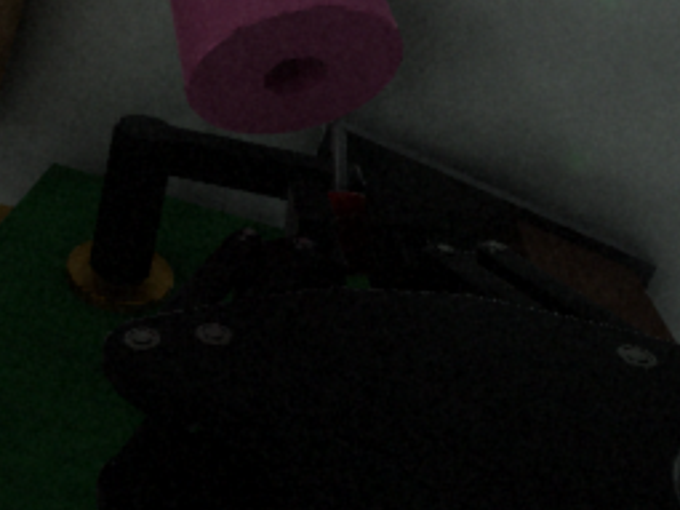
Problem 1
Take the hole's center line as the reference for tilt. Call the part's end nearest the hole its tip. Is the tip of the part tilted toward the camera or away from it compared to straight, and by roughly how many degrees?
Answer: Toward the camera, 13°
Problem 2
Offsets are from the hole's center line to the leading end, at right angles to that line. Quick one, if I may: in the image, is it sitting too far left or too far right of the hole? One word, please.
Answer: right
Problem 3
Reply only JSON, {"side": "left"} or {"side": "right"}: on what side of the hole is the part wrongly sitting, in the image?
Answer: {"side": "right"}
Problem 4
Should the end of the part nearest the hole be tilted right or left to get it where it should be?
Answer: left
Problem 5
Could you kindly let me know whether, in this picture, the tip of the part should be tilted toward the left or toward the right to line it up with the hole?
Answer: The tip should be tilted toward the left.
